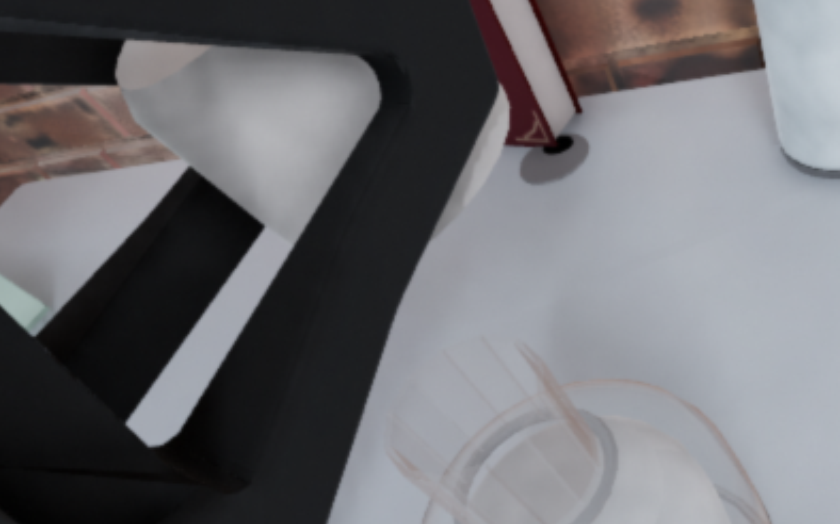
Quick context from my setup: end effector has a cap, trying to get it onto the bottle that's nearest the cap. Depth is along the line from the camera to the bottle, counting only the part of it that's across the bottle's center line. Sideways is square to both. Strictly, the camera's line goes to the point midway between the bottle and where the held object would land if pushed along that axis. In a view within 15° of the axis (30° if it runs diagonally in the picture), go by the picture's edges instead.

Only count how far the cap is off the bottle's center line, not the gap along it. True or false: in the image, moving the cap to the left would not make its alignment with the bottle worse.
True
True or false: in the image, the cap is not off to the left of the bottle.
True
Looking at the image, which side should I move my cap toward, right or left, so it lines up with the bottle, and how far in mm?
Left, 16.1 mm
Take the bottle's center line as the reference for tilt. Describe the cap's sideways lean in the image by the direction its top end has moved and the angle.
Left, 9°
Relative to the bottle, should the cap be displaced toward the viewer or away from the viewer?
Toward the viewer
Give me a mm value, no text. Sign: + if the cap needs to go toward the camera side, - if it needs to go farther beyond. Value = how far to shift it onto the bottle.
9.4
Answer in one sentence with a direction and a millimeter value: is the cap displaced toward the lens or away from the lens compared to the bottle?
It is displaced 9.4 mm away from the lens.
